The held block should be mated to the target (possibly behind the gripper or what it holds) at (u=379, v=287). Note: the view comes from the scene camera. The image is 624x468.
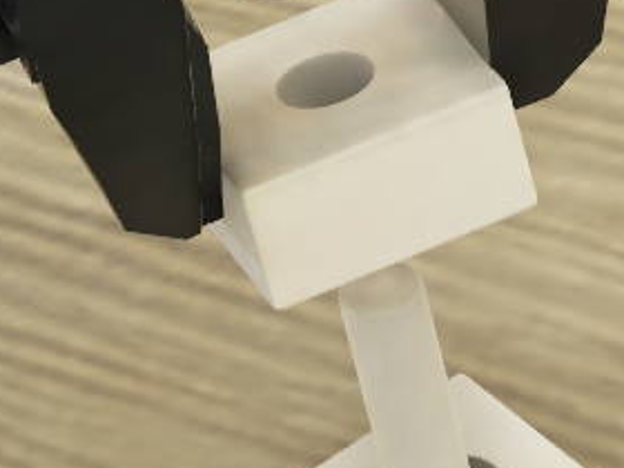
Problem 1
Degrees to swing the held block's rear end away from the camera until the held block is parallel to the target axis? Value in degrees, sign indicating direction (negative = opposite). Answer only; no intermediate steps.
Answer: -11
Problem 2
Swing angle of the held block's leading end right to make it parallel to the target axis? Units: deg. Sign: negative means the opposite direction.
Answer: -1
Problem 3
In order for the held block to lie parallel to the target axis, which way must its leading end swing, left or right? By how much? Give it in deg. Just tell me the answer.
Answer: 1° left
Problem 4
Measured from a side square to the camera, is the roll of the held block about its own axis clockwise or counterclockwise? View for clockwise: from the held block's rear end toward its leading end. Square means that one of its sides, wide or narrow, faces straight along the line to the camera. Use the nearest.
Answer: counterclockwise
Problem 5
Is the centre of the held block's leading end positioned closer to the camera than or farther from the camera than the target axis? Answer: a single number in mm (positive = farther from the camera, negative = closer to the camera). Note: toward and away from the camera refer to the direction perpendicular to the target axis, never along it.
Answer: -4
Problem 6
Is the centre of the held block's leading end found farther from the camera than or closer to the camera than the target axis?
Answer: closer
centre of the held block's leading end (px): [360, 199]
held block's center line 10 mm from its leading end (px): [337, 119]
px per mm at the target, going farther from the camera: 6.4
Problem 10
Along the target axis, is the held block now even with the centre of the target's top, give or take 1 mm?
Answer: no
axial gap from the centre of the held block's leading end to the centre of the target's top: 16 mm
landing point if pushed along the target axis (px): [389, 310]
